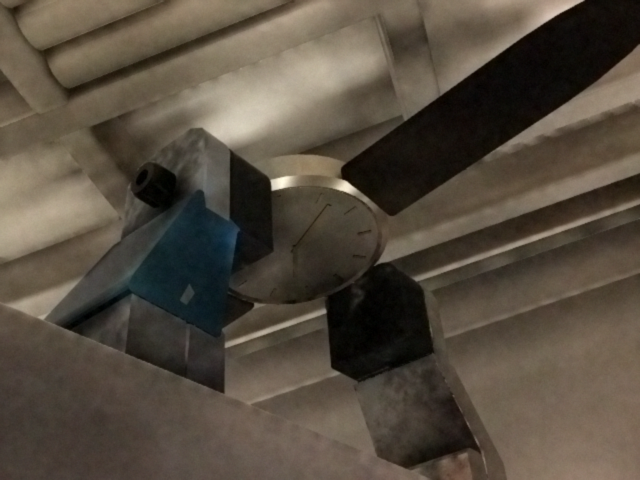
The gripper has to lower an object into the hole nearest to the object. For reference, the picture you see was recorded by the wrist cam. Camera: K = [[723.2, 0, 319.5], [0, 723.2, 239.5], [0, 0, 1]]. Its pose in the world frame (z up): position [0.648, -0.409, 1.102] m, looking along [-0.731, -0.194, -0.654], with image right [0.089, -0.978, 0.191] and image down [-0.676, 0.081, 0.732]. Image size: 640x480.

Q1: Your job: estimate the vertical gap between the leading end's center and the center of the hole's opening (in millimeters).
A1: 41.1
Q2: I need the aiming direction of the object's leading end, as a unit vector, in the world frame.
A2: [0.01, -0.03, -1.00]
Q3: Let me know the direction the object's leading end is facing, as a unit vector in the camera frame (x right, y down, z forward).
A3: [-0.17, -0.74, 0.65]
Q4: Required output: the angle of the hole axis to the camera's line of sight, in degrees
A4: 41
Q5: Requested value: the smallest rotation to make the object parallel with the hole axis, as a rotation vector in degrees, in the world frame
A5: [1, 0, 0]
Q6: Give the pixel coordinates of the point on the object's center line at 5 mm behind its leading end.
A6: (292, 238)
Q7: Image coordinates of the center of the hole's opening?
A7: (268, 142)
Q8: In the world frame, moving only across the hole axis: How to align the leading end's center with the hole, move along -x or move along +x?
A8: -x
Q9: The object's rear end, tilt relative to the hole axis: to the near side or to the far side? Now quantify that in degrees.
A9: 0°
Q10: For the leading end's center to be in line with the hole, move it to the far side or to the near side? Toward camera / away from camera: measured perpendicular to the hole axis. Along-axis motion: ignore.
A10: far side
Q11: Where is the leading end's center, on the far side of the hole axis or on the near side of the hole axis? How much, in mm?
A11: 16.5 mm to the near side
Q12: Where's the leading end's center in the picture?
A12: (289, 218)
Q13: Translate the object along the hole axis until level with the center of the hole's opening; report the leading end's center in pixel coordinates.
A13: (259, 86)
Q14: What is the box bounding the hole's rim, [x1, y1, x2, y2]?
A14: [90, 14, 421, 244]
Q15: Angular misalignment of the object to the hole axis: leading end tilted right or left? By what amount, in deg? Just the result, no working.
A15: 2° right
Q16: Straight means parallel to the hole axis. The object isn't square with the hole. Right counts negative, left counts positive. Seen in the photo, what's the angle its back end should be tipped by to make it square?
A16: -2°
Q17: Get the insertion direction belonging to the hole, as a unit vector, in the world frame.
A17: [0.00, 0.00, -1.00]
